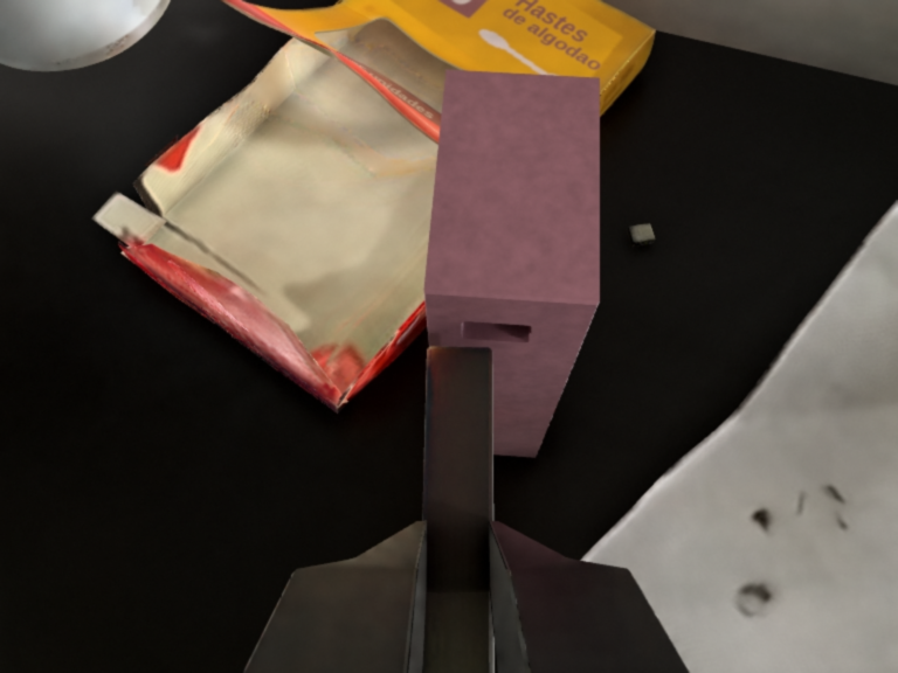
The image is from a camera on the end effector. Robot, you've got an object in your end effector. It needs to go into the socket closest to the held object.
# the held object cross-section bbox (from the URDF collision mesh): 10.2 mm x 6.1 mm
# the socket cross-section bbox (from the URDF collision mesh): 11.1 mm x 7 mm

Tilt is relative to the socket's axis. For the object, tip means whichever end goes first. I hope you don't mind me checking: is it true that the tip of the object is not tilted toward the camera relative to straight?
No
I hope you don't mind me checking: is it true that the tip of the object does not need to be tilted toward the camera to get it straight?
Yes
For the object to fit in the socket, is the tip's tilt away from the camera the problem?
No
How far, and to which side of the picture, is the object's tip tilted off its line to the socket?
4° to the left
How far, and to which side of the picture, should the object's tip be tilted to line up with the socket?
4° to the right
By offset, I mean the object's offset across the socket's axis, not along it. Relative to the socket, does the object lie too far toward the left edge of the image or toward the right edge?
It lies too far toward the left edge.
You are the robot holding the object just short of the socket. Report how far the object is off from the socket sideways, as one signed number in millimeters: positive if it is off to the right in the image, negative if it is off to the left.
-6 mm
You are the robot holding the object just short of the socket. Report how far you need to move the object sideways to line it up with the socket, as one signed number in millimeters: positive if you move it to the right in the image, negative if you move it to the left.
+6 mm
